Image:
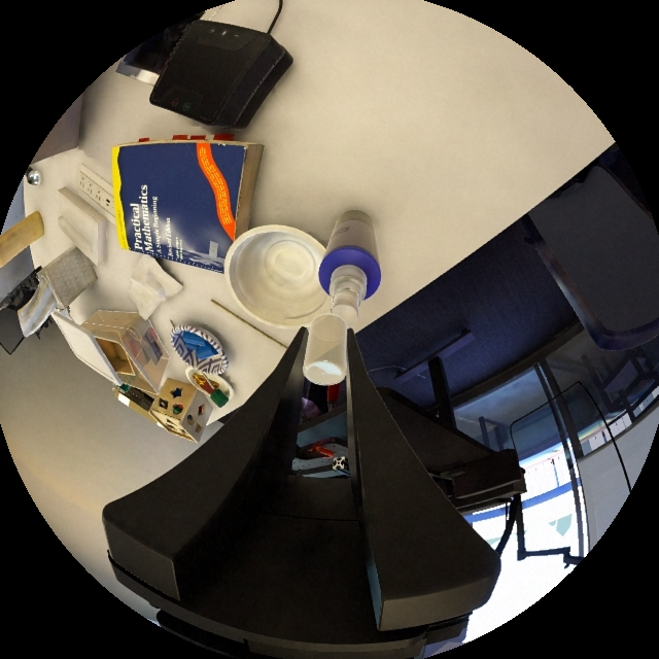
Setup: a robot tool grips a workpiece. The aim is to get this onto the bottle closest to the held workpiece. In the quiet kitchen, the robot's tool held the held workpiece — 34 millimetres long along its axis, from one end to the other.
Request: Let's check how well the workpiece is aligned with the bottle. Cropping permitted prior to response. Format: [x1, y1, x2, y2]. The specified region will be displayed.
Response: [260, 260, 390, 390]
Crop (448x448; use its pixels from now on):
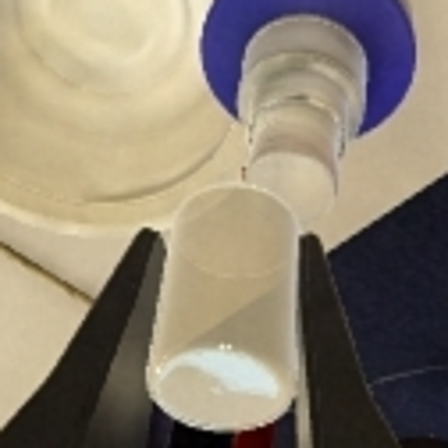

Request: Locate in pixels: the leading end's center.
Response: [236, 232]

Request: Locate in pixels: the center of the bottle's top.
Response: [289, 192]

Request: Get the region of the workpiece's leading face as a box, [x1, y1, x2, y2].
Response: [171, 182, 300, 278]

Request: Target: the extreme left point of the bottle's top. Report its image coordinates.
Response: [241, 185]

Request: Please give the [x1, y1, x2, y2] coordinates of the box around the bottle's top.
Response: [242, 154, 335, 228]

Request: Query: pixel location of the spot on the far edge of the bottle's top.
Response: [282, 228]

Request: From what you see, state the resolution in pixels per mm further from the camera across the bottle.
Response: 4.3

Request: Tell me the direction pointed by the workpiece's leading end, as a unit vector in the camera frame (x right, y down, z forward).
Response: [0.07, -0.68, 0.73]

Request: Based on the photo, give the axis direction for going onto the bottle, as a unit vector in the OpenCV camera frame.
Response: [0.12, -0.66, 0.74]

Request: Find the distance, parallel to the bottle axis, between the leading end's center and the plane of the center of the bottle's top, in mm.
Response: 12.6 mm

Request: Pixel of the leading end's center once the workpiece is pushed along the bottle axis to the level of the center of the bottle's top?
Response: [244, 187]

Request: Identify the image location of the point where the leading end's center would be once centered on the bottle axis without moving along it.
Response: [283, 238]

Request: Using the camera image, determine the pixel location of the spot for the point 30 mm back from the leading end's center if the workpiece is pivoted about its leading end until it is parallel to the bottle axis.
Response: [209, 368]

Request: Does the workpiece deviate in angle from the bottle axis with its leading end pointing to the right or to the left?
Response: left

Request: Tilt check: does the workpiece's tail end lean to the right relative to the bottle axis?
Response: yes
